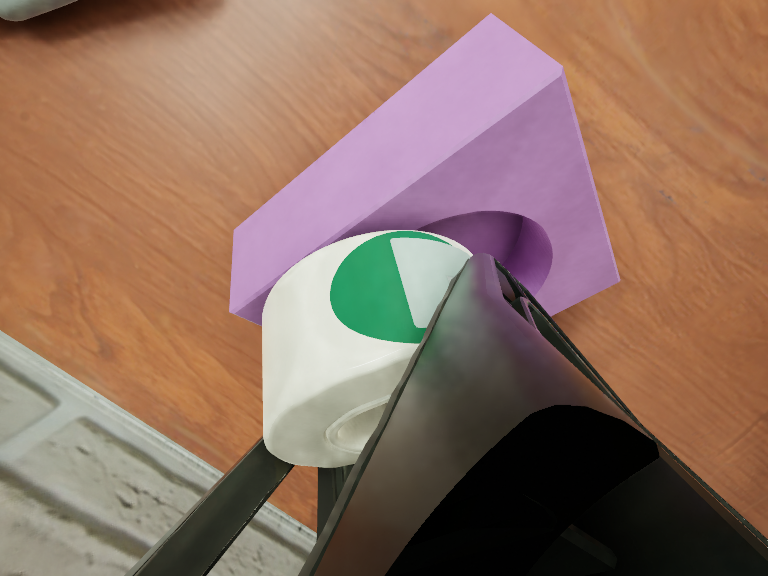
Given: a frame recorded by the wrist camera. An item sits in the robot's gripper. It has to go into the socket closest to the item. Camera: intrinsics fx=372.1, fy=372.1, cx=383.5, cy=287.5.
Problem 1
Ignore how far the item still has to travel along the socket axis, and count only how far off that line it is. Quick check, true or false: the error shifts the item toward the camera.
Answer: True

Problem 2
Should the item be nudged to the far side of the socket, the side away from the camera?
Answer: Yes

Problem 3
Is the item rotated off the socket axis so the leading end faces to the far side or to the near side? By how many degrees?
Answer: near side, 0.4°

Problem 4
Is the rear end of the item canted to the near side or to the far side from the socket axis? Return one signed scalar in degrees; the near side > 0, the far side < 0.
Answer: -0.4

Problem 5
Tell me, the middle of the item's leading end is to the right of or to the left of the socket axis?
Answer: left

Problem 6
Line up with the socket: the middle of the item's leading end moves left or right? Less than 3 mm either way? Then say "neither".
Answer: right
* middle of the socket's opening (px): (451, 295)
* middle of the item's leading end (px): (377, 311)
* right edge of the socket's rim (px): (553, 260)
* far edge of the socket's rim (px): (460, 343)
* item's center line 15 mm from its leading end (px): (390, 365)
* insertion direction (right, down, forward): [-0.21, -0.75, 0.62]
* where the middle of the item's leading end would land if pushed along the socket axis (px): (374, 301)
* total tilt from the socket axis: 0.5°
